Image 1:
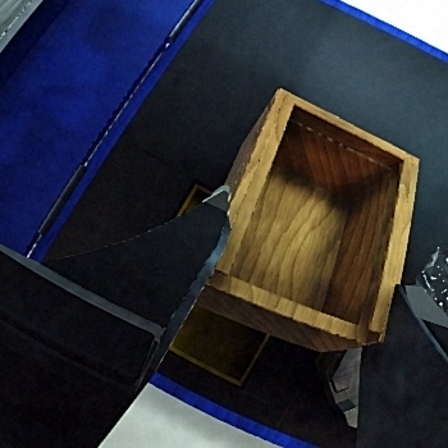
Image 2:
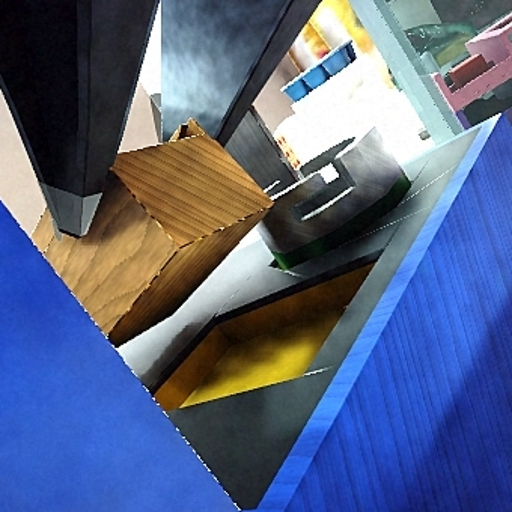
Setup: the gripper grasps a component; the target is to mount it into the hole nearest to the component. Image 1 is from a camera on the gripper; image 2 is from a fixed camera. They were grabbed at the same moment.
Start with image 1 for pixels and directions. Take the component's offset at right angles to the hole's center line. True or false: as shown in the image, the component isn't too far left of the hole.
True
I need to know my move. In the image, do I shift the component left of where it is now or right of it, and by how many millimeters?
Left of it, 19 mm
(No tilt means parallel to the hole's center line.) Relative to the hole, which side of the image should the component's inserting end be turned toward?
Right
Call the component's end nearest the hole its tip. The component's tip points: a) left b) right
a
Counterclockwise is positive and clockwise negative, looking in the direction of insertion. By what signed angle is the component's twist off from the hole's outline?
+5.7°
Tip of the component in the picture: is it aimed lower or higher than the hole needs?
lower
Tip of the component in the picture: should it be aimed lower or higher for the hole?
higher
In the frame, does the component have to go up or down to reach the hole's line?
It has to go down in the frame.
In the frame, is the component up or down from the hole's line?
It's up from the line in the frame.
